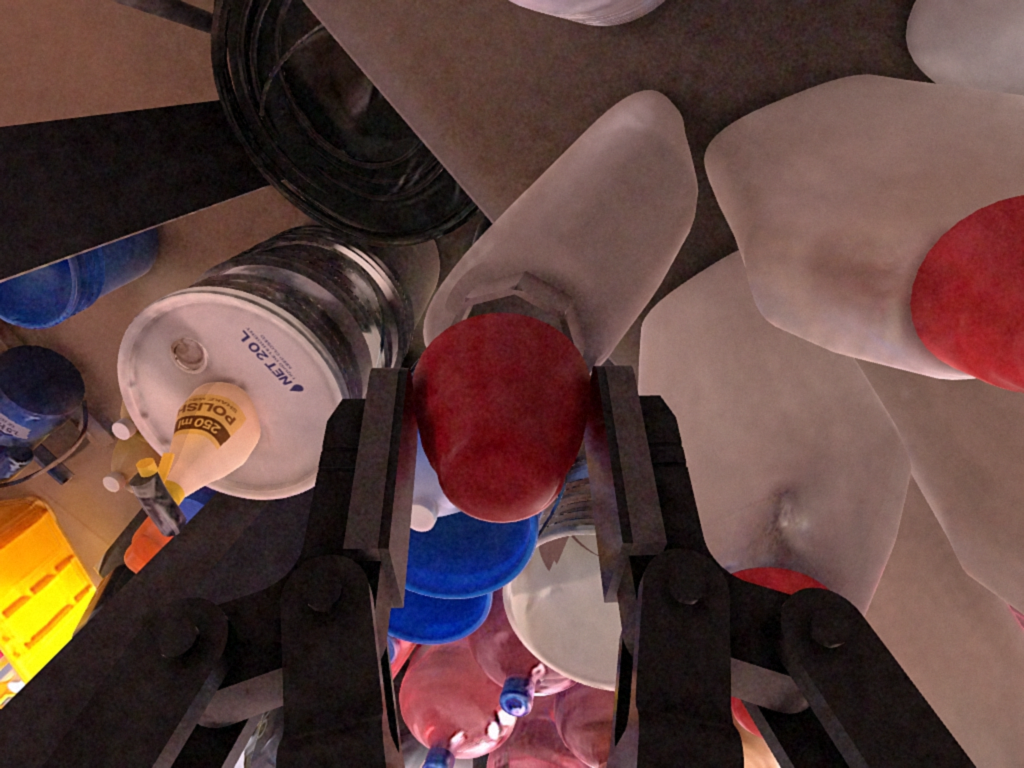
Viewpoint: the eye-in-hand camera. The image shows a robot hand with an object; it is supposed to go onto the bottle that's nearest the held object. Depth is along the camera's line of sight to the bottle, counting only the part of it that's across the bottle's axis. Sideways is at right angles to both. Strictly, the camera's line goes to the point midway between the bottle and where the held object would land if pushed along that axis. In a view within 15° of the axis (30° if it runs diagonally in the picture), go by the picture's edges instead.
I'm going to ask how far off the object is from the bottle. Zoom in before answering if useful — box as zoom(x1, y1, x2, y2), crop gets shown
zoom(360, 170, 680, 490)
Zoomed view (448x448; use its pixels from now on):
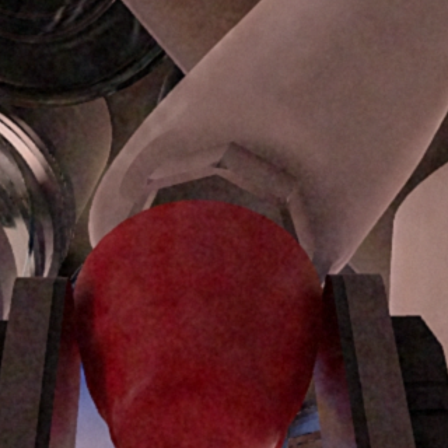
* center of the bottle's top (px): (208, 257)
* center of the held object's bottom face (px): (198, 312)
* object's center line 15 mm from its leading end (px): (198, 371)
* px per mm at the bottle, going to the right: 6.9
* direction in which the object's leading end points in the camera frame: [-0.01, -0.48, 0.88]
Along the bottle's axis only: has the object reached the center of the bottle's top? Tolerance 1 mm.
no
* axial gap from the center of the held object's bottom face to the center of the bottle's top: 8.2 mm
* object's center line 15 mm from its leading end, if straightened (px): (174, 365)
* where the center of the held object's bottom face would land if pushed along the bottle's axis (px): (209, 288)
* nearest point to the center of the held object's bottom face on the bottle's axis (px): (197, 281)
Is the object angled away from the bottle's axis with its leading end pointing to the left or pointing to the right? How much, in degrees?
12° left
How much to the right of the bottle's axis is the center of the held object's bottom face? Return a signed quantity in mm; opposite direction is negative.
2.1
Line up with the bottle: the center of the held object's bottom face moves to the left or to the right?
left
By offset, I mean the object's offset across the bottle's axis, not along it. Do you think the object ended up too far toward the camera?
No
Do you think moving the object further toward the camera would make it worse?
No
